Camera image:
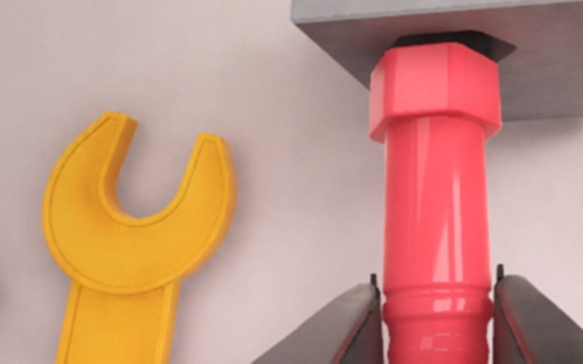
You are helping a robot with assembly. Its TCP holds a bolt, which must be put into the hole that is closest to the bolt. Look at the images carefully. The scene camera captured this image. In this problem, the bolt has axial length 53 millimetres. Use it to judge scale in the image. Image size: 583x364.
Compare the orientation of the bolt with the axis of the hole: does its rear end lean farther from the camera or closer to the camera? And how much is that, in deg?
closer, 9°

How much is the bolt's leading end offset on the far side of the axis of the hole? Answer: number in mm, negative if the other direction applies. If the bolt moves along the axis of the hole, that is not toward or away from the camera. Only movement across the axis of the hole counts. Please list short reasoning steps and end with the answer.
Leading end at (433, 69), hole at (449, 52)
Gap along the axis ≈ 3.4 mm
Pushed straight in, it lands at (433, 49)
Its miss has a component of 3.0 px closer to the camera
Scale that way ≈ 1.85 px/mm
Offset = 3.0 / 1.85 = 1.6 mm
Final answer: -1.6

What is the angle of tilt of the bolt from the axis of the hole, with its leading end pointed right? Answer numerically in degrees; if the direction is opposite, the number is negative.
0
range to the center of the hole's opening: 11.3 cm
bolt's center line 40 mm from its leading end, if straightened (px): (437, 339)
